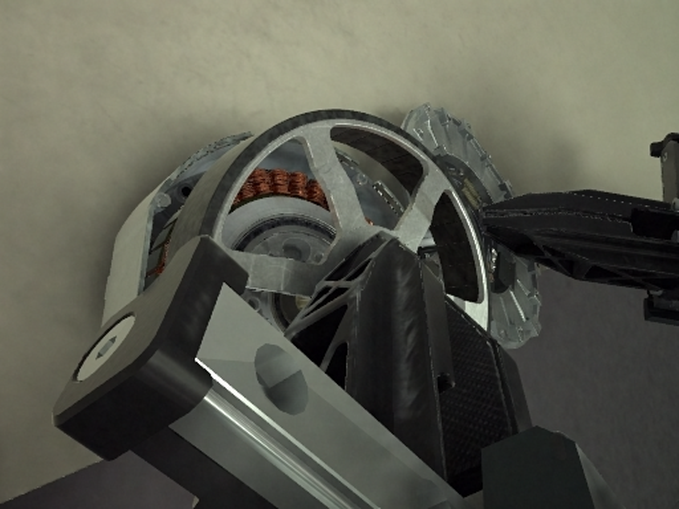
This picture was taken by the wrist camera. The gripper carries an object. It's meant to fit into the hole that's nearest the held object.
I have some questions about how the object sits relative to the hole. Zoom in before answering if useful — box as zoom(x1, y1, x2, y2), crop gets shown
zoom(230, 240, 370, 380)
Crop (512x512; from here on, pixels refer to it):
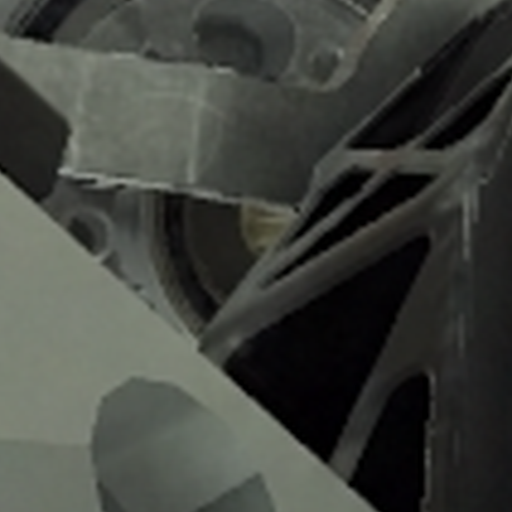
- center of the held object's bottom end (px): [275, 219]
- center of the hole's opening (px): [282, 227]
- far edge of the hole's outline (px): [360, 199]
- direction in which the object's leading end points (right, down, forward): [-0.60, 0.11, 0.79]
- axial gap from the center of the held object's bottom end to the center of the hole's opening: 2.8 mm
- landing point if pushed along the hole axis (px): [254, 227]

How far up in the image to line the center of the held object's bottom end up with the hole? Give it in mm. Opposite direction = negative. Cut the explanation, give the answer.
-0.7

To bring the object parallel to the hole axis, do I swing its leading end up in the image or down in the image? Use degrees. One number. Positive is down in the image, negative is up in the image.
8.5

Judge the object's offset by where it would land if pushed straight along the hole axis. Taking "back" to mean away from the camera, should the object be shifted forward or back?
back

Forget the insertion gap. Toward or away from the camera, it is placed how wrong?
Too much toward the camera
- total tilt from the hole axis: 8.7°
